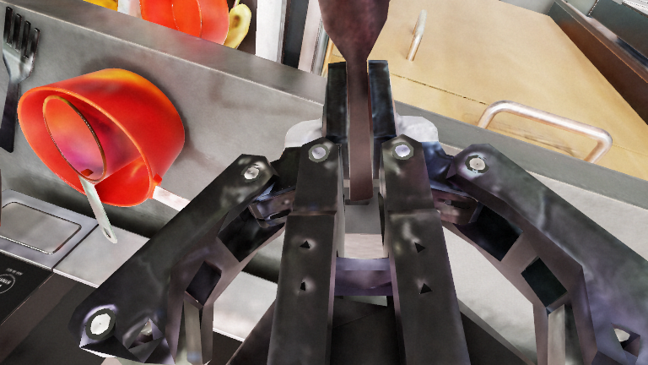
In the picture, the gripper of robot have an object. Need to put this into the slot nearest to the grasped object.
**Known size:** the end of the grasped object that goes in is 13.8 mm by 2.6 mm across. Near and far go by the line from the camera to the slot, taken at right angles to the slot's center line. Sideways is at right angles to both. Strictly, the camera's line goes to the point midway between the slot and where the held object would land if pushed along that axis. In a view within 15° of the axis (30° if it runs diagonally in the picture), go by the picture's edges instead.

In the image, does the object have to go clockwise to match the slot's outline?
Yes.
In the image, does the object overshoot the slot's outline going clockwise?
No.
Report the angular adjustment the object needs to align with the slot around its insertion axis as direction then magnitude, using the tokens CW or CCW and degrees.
CW 16
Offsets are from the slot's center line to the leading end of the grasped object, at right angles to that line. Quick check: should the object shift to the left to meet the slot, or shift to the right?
It should shift to the left.
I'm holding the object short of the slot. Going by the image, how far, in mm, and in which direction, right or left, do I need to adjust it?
3.3 mm, left
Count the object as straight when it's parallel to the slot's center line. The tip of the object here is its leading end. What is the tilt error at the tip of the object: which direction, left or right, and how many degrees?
Left, 11°
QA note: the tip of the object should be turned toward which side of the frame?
Right
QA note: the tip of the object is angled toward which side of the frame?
Left
